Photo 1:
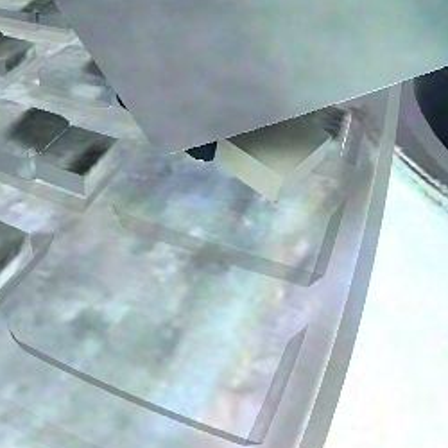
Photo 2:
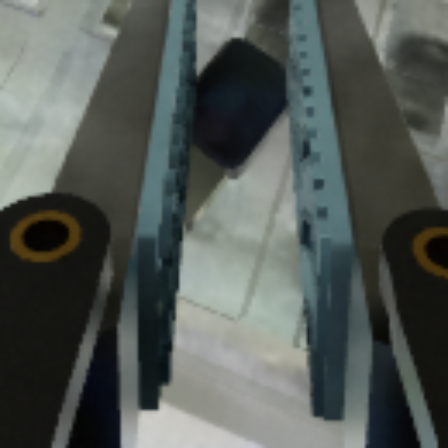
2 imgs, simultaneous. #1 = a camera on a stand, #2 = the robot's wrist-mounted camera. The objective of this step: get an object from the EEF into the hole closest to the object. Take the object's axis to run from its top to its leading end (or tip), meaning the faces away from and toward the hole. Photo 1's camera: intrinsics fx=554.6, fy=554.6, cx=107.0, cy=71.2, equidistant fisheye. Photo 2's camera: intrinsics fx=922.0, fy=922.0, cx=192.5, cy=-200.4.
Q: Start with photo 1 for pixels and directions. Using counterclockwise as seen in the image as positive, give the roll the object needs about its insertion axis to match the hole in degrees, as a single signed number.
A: 19

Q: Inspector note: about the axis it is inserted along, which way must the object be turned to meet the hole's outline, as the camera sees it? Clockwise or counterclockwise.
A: counterclockwise

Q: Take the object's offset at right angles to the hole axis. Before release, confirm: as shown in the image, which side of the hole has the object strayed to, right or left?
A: Left

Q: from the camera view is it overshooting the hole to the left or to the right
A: to the left

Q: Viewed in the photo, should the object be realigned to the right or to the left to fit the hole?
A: Right

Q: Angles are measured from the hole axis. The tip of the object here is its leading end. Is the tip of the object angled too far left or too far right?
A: Too far left

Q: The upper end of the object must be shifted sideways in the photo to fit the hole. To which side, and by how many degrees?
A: Left, 7°

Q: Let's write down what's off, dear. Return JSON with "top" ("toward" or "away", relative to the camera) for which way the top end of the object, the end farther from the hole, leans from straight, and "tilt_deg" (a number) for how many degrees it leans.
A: {"top": "toward", "tilt_deg": 4}

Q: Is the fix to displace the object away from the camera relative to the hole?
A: Yes

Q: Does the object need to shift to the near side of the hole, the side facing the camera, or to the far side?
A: far

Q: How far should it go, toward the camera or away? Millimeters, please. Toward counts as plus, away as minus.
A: -2 mm
